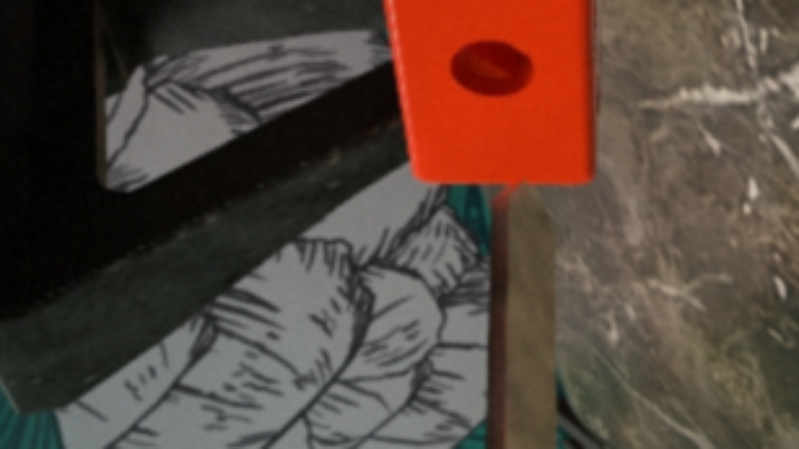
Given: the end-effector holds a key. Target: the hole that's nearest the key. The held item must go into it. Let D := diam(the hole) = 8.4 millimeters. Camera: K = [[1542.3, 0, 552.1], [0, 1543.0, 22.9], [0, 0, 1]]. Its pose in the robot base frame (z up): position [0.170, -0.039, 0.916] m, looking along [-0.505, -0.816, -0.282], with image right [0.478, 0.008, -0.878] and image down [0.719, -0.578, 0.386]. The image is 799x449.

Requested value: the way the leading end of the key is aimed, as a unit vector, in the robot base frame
[-0.87, -0.11, -0.47]
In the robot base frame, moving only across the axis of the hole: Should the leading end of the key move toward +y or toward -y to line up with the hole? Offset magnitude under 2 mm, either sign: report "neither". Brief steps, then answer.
Move to the right ≈ -3.9 mm, along [0.52, -0.06, -0.85]
Move further from the camera ≈ 0.1 mm, along [0.09, -0.99, 0.12]
y: -3.9 × -0.06 + 0.1 × -0.99 = 0.1 mm
Answer: neither
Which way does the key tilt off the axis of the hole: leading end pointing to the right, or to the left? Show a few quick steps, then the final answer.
Leading end at (523,188)
20 mm back along its center line: (521,384)
If it were straight, that would be at (510,380)
The difference has a component of 11.6 px to the right
At about 11.94 px/mm, that's 11.6 / 11.94 = 1.0 mm
Its back end leans asin(1.0 / 20) = 3° that way, so its leading end points to the left
Answer: left
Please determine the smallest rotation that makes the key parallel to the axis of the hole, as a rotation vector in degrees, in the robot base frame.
[-1, -3, 2]
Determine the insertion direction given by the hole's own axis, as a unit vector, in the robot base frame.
[-0.85, -0.14, -0.51]
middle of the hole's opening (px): (492,69)
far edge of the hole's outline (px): (490,96)
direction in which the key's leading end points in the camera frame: [0.00, -0.75, 0.66]
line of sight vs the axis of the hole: 49°
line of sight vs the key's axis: 55°
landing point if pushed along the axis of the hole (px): (531,71)
